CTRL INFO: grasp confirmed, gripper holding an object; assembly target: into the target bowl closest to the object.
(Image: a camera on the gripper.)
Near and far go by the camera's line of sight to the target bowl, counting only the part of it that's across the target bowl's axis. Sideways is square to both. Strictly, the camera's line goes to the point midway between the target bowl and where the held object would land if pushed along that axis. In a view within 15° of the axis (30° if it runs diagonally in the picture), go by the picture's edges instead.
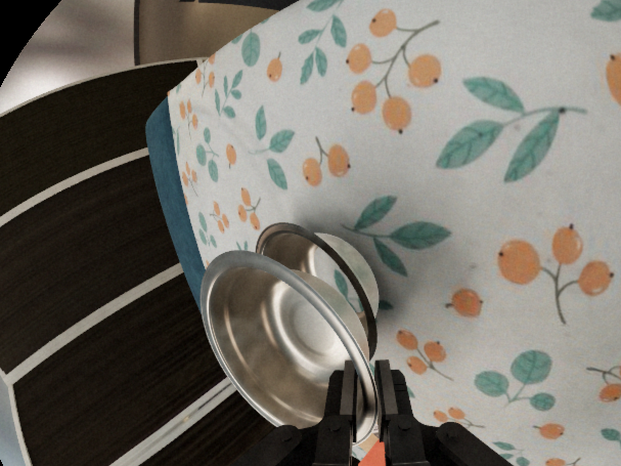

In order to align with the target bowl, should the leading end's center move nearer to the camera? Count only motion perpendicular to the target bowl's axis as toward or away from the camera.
No
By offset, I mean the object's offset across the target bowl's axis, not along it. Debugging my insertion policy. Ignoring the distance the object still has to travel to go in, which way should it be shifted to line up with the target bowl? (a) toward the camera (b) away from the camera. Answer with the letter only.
b
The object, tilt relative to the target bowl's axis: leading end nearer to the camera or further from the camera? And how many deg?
13.2° further
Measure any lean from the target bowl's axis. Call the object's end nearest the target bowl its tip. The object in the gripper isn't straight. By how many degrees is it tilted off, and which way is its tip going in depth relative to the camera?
13.2°, tip away from the camera
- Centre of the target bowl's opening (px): [306, 303]
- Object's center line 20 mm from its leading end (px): [296, 343]
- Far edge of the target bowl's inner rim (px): [283, 323]
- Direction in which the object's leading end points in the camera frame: [0.47, -0.33, 0.82]
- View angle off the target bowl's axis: 60.3°
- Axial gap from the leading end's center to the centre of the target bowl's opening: 21.0 mm
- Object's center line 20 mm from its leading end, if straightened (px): [293, 345]
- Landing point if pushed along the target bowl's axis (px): [335, 312]
